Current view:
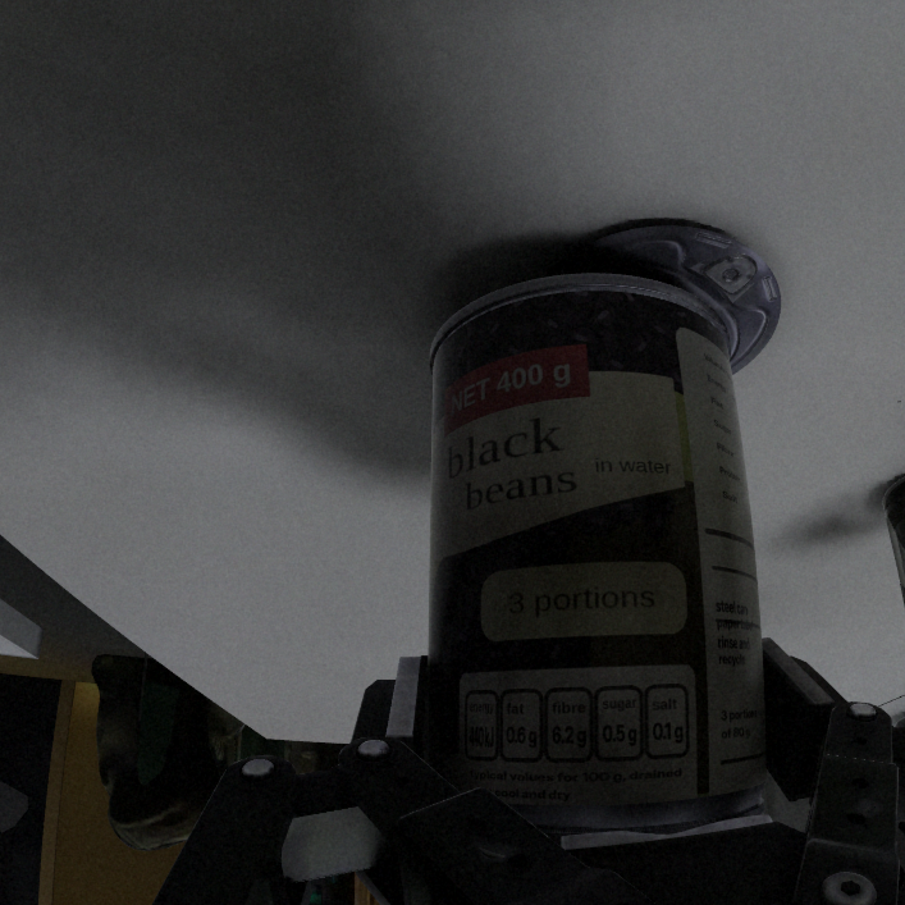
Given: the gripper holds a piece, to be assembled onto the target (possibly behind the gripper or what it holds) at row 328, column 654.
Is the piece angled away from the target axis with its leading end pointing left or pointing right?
right
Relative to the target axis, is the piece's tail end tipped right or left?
left
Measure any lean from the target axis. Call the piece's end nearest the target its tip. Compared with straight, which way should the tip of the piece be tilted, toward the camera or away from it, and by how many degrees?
Away from the camera, 9.7°
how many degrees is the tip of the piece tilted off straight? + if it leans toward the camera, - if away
+9.7°
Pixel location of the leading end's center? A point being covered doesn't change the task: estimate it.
[580, 358]
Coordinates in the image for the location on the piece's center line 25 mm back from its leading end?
[586, 452]
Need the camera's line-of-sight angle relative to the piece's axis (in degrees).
61.4
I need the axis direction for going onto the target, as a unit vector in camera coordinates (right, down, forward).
[0.01, -0.89, 0.45]
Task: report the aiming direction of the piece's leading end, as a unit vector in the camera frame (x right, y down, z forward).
[0.01, -0.96, 0.29]
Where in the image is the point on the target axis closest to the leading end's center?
[659, 351]
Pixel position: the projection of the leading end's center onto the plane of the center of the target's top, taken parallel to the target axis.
[577, 335]
